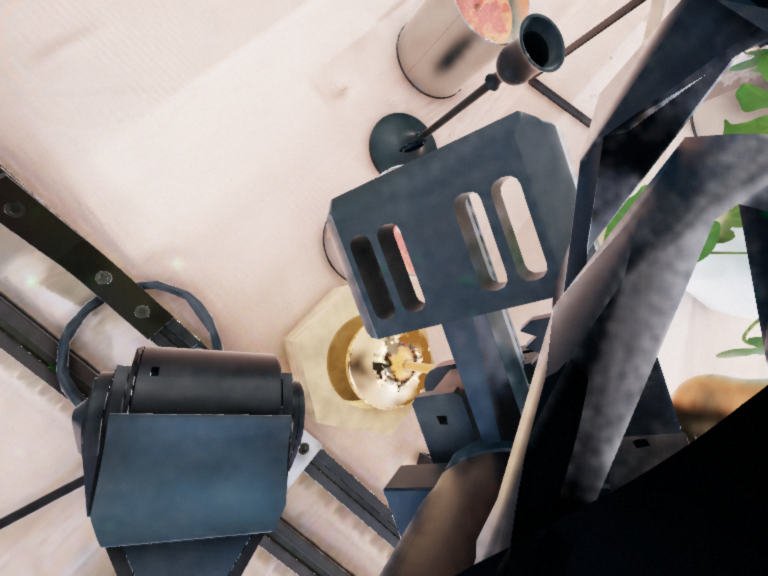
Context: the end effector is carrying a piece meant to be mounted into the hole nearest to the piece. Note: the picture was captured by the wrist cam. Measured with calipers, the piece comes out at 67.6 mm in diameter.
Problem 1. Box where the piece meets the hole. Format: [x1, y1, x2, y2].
[300, 270, 490, 460]
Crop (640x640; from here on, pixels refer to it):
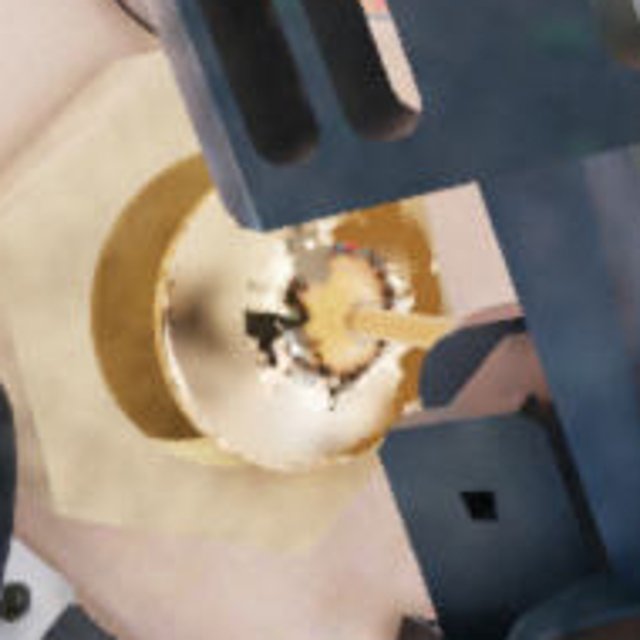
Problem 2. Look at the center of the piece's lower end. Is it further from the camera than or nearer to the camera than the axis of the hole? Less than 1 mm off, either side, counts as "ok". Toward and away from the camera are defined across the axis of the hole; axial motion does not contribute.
further
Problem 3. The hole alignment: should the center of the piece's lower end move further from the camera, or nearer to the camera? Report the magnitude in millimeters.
13.1 mm nearer
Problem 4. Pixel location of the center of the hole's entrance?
(243, 304)
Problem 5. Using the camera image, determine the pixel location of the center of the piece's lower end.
(299, 310)
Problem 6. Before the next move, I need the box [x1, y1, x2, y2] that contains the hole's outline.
[90, 145, 383, 466]
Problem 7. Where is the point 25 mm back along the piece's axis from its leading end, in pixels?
(350, 319)
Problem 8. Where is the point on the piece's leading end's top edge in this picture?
(328, 160)
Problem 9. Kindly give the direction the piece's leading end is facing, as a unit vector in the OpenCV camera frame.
[-0.41, 0.08, 0.91]
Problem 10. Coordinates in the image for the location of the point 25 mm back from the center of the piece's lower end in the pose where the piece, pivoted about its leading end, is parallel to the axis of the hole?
(351, 321)
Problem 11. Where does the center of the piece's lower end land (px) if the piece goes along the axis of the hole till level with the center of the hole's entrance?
(297, 310)
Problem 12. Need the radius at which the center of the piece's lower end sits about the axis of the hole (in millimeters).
13.1
